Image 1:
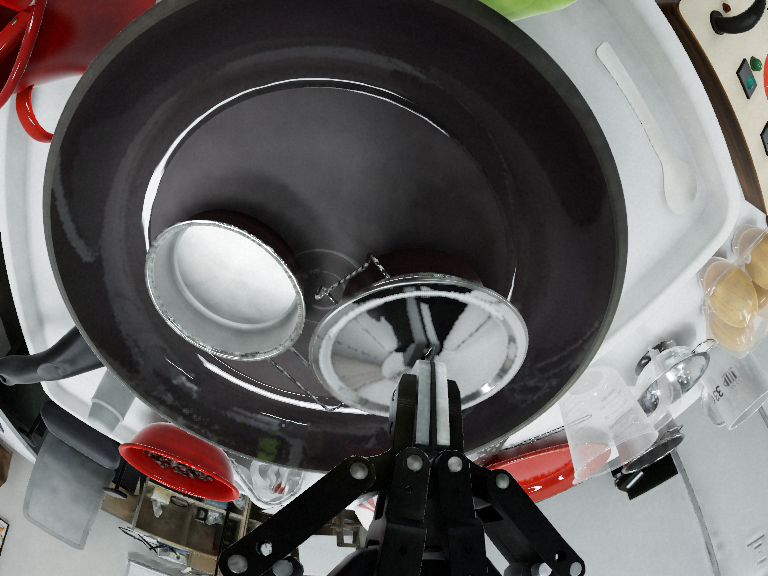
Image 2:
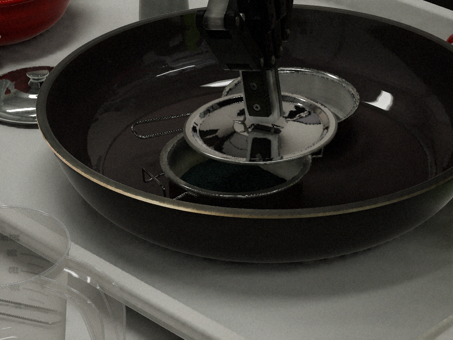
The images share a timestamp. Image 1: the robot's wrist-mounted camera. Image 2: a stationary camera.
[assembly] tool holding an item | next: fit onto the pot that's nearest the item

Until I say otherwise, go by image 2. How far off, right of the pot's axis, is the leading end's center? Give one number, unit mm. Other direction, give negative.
+16
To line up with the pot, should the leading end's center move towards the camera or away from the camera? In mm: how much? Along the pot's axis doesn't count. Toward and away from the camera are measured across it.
0 mm
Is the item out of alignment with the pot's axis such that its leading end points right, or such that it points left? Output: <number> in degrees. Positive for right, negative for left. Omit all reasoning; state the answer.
+2
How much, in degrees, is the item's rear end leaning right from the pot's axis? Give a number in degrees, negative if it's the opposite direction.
-2
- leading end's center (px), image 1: [420, 361]
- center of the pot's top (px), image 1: [418, 351]
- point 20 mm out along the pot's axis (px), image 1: [421, 382]
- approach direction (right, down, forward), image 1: [-0.01, -0.61, 0.80]
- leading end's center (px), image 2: [260, 129]
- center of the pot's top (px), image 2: [235, 156]
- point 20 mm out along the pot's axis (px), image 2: [235, 129]
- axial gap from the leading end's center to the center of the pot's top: 20 mm
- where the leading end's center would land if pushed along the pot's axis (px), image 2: [260, 156]
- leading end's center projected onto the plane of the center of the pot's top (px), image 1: [416, 330]
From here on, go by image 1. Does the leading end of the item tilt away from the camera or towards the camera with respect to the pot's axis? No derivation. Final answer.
towards
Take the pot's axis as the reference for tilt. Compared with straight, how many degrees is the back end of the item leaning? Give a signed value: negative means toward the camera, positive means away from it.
+2°
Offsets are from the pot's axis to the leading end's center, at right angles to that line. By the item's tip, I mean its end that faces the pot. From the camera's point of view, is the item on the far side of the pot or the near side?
The near side
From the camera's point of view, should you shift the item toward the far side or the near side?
The far side
